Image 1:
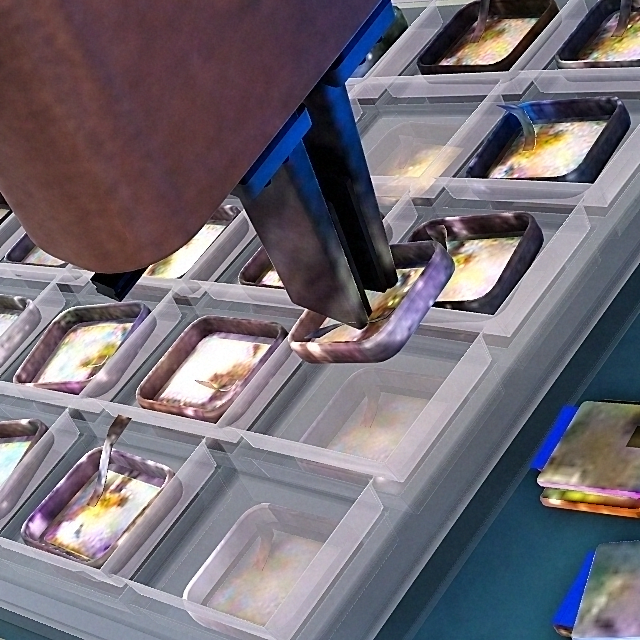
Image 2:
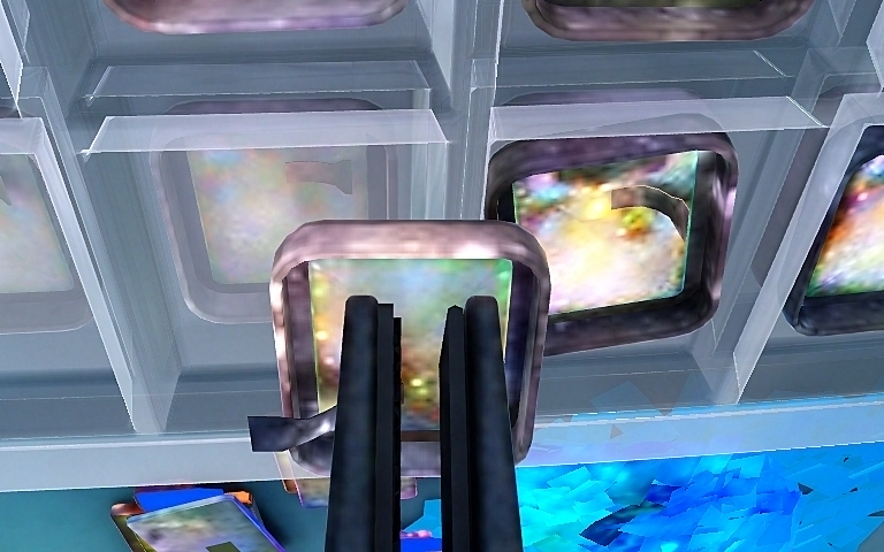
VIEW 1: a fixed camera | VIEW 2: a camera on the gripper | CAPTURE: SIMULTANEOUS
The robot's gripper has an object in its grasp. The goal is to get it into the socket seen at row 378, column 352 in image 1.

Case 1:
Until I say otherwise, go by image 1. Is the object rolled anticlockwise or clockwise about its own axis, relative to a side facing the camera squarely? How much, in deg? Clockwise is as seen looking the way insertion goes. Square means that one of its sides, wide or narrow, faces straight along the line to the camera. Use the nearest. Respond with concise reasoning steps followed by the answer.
Across its leading end, its midline runs from (344, 366) to (415, 264)
Square to the camera, that would run from (329, 360) to (431, 269)
So it's rolled about 28° anticlockwise
So: 28° anticlockwise

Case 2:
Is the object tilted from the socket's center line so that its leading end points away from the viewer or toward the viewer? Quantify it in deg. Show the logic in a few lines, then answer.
Leading end at (380, 314)
10 mm back along its center line: (359, 290)
If it were straight, that would be at (364, 289)
The difference has a component of 2.0 px away from the viewer
At about 1.84 px/mm, that's 2.0 / 1.84 = 1.1 mm
Its tail end leans asin(1.1 / 10) = 6° that way, so its leading end points toward the viewer
So: 6° toward

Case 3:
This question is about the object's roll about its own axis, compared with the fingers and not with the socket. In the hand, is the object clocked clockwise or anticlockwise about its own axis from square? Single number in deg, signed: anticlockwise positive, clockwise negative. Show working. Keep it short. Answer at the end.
Across its leading end, its midline runs from (344, 366) to (415, 264)
Square in the fingers, that would run from (344, 366) to (416, 264)
So it's rolled about 1° anticlockwise
So: 1

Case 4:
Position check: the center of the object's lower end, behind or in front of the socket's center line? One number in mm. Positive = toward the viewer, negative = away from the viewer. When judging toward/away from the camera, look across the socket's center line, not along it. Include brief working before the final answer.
Image 1: leading end at (380, 314), socket at (352, 378)
Image 2: leading end at (410, 336), socket at (286, 309)
Let g be the gap along the axis, d the offset away from image 1's camera, and s the offset to the right in image 1
s ≈ 16.9 mm
In image 1 it looks 10.5 mm out along the axis: 0.83 g + 0.55 d - 0.01 s = 10.5
In image 2 it looks 3.7 mm out along the axis: 0.74 g - 0.61 d + 0.28 s = 3.7
Solving: g = 6.5 mm, d = 9.6 mm
So: -9.6

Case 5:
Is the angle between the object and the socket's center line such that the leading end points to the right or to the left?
right

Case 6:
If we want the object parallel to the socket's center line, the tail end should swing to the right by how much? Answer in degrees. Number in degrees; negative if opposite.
8
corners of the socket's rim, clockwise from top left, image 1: (325, 307), (484, 327), (383, 461), (227, 427)
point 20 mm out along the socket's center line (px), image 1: (318, 329)
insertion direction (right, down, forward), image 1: [0.48, 0.71, 0.52]
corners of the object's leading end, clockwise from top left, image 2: (273, 214), (546, 215), (521, 435), (295, 438)
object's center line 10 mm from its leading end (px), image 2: (410, 380)
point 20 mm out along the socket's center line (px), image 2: (282, 411)
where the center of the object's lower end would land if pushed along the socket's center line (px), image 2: (407, 306)
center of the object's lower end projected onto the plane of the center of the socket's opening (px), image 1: (391, 330)

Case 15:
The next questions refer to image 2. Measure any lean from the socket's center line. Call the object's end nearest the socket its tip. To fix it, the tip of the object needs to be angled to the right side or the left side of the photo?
It needs to be angled to the left side.

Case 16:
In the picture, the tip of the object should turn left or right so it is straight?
left
